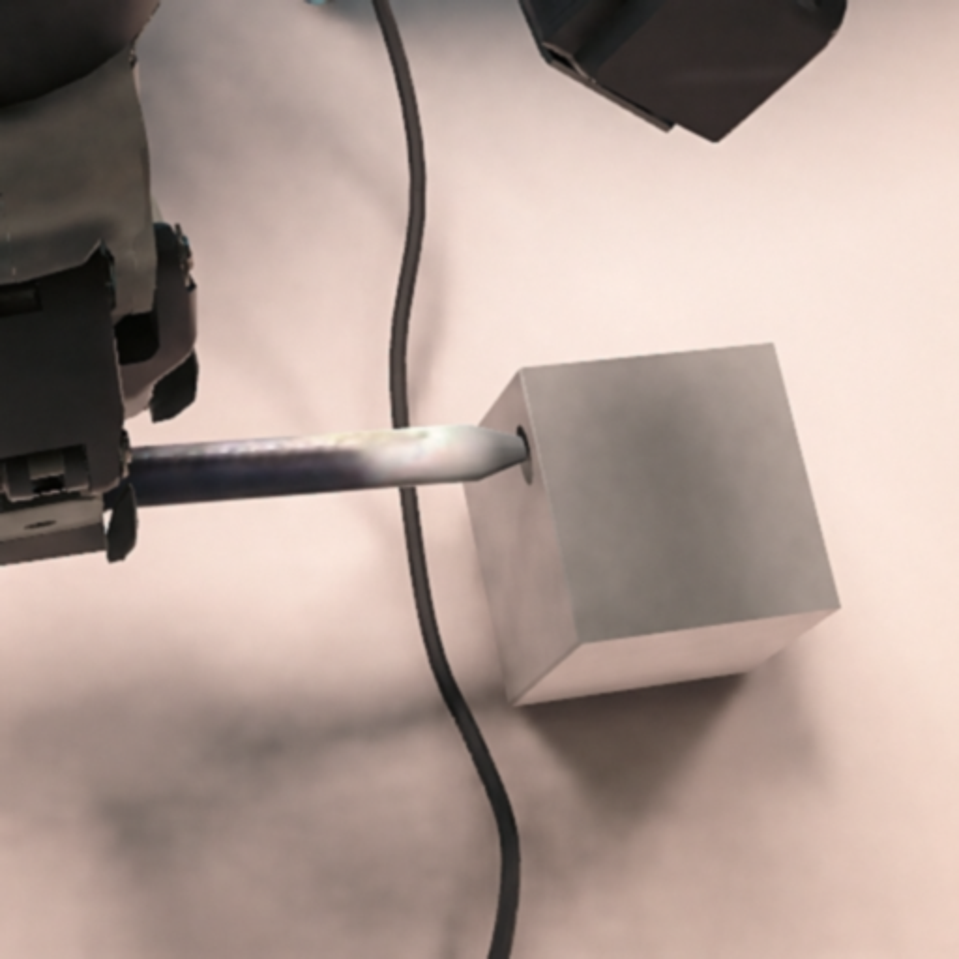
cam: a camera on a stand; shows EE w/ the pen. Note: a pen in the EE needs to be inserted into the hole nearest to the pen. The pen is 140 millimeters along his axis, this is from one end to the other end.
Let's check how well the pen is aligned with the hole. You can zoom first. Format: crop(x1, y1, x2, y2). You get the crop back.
crop(290, 340, 600, 650)
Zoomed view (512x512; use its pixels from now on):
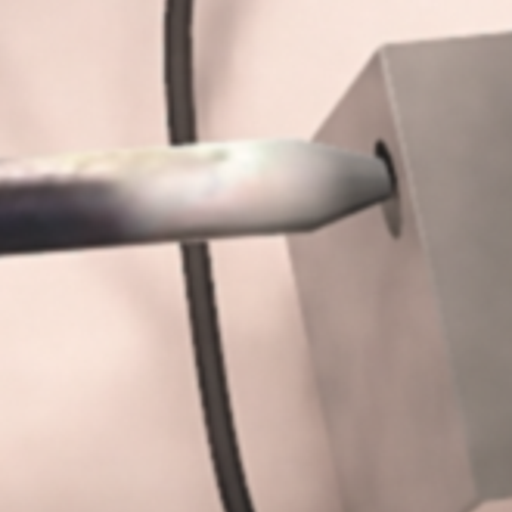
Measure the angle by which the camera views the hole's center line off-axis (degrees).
71°
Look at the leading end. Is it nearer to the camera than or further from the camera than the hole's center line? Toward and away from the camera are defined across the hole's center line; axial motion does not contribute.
Nearer
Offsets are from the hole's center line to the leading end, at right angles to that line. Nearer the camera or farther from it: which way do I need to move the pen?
Farther from it.
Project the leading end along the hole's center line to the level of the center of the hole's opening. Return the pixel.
(405, 176)
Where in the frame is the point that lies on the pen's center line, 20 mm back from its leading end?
(220, 191)
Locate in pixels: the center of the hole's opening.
(388, 189)
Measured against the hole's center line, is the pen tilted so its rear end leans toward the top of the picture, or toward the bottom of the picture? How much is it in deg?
Up, 2°
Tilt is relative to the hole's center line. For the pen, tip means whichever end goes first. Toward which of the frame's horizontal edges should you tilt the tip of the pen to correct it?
Toward the top edge
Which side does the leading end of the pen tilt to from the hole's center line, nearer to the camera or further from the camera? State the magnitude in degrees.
Further, 7°
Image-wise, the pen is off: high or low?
High
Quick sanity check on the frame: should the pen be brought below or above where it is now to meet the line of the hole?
Below
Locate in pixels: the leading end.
(384, 179)
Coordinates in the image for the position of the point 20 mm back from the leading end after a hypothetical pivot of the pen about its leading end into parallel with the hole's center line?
(213, 198)
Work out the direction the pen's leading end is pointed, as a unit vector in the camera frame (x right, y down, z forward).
[0.91, -0.07, 0.42]
